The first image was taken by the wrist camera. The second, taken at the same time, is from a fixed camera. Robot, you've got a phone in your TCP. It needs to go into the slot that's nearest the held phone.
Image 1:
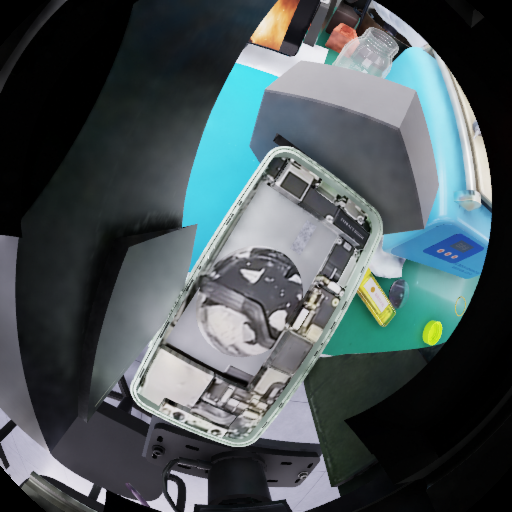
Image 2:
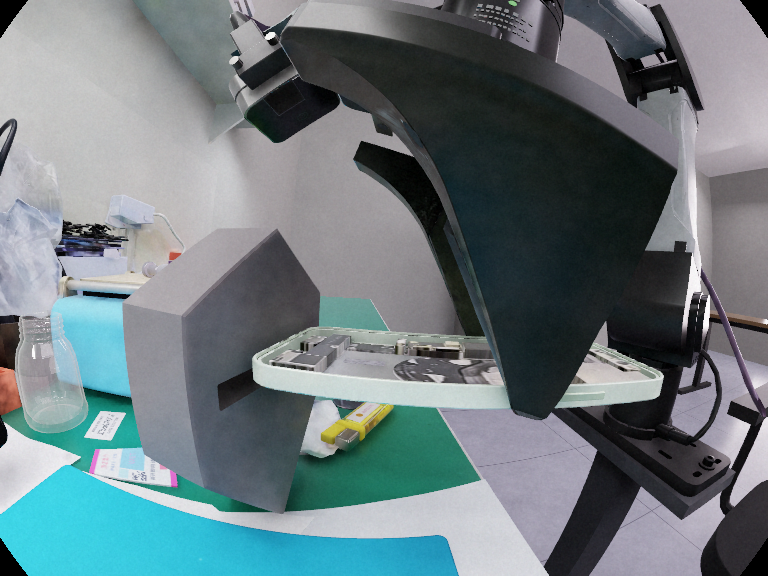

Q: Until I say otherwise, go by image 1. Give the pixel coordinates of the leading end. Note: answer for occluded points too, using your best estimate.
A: (336, 181)
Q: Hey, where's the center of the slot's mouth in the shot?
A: (328, 178)
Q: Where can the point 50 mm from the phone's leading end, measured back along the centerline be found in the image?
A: (289, 267)
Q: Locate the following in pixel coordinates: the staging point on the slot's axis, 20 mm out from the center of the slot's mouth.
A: (310, 205)
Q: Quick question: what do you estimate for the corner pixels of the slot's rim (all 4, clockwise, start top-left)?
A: (276, 132), (379, 219), (369, 221), (272, 141)
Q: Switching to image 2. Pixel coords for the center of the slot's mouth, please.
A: (273, 368)
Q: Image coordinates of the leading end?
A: (284, 347)
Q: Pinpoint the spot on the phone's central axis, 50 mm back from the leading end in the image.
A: (405, 359)
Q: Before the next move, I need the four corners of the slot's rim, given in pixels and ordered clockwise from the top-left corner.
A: (217, 385), (309, 340), (308, 357), (219, 411)
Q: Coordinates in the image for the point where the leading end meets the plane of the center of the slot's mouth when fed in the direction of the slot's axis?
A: (276, 346)
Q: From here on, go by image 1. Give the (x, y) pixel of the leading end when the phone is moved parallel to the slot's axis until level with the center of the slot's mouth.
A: (340, 176)
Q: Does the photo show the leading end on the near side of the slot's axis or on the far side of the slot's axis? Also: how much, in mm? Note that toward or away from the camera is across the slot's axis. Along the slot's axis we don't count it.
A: Near side, 8.5 mm
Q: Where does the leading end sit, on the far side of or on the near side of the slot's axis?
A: Near side
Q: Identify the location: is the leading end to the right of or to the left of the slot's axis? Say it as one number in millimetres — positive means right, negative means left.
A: 4.5
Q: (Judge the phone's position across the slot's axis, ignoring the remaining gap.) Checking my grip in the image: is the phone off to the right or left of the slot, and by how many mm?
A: Right, 4.5 mm
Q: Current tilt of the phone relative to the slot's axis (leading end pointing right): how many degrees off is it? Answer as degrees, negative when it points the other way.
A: -4.4
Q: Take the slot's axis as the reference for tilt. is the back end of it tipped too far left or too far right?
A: right
